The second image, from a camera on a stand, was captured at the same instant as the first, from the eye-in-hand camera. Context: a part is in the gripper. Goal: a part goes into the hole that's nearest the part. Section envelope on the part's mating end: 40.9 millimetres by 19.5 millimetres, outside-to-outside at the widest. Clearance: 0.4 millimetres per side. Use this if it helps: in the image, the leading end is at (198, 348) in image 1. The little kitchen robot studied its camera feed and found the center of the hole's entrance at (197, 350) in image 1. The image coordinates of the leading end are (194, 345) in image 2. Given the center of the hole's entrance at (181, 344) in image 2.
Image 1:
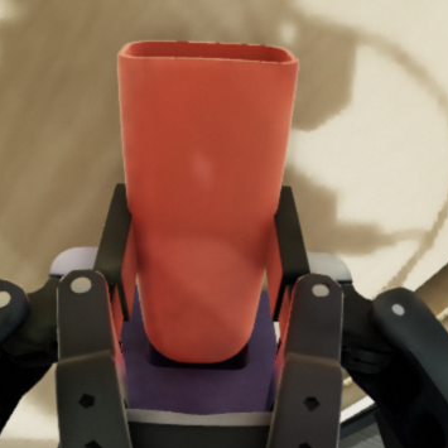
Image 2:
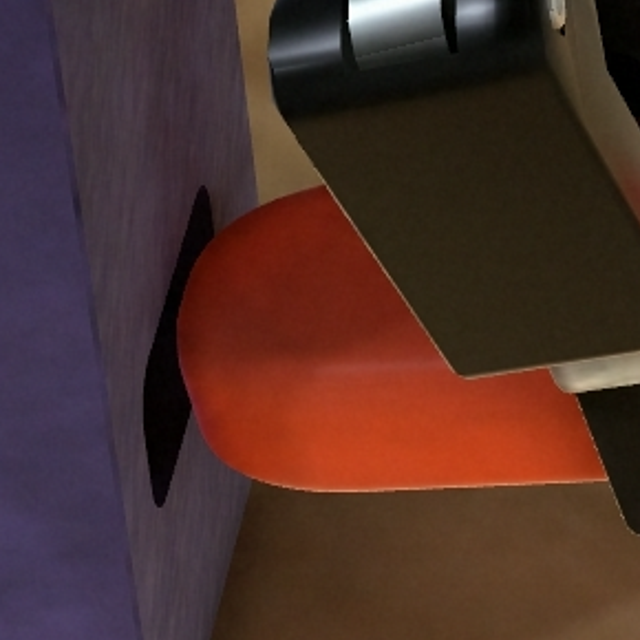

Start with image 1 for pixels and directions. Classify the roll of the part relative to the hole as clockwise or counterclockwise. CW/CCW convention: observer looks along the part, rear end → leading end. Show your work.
Across its leading end, its midline runs from (172, 347) to (223, 348)
Matched to the hole, that would run from (172, 346) to (223, 349)
So it's rolled about 2° counterclockwise
So: Counterclockwise

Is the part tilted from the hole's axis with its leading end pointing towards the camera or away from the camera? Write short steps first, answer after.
If it were straight, the part would be seen about 44° from end-on
It's seen about 36° from end-on
Its rear end leans 44 - 36 = 8° towards the camera, so its leading end points away from the camera
So: Away

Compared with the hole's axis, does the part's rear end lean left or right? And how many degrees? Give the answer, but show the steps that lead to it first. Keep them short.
Leading end at (198, 348)
50 mm back along its center line: (201, 255)
If it were straight, that would be at (202, 243)
The difference has a component of 0.4 px left
At about 3.05 px/mm, that's 0.4 / 3.05 = 0.1 mm
Its rear end leans asin(0.1 / 50) = 0° that way
So: 0 degrees
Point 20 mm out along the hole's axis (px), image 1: (198, 314)
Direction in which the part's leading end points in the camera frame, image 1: [-0.05, 0.83, 0.55]
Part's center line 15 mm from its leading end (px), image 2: (320, 336)
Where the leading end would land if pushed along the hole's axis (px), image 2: (181, 345)
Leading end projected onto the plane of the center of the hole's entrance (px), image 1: (198, 350)

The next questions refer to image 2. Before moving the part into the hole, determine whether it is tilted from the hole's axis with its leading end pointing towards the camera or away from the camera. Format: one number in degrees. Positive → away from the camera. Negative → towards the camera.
+5

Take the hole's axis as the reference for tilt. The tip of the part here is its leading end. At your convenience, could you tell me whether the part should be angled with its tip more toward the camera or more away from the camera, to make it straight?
Toward

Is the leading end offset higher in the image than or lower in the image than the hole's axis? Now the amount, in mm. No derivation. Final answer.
0.1 mm lower
